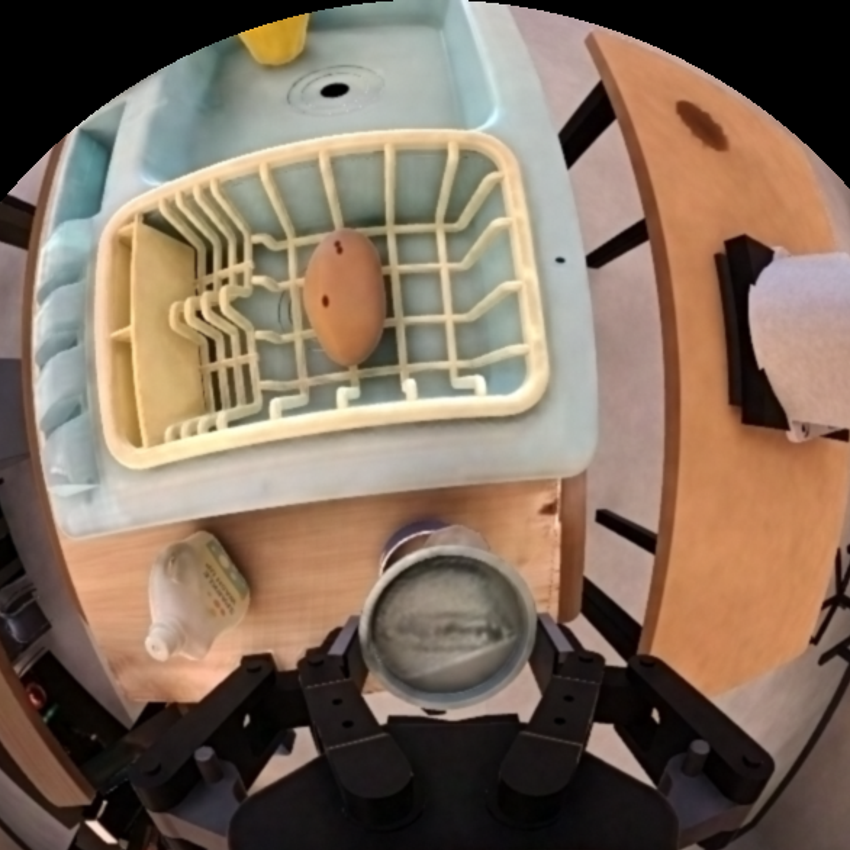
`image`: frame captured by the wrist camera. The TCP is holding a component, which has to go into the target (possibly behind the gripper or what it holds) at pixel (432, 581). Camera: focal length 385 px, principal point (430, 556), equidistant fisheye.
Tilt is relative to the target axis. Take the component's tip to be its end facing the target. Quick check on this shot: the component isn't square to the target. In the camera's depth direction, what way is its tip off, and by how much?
Away from the camera, 8°
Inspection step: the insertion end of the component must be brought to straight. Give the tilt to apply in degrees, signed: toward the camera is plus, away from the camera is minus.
8°
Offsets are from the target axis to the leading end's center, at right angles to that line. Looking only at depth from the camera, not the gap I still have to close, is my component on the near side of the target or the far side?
It's on the near side.
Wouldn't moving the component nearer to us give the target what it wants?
No
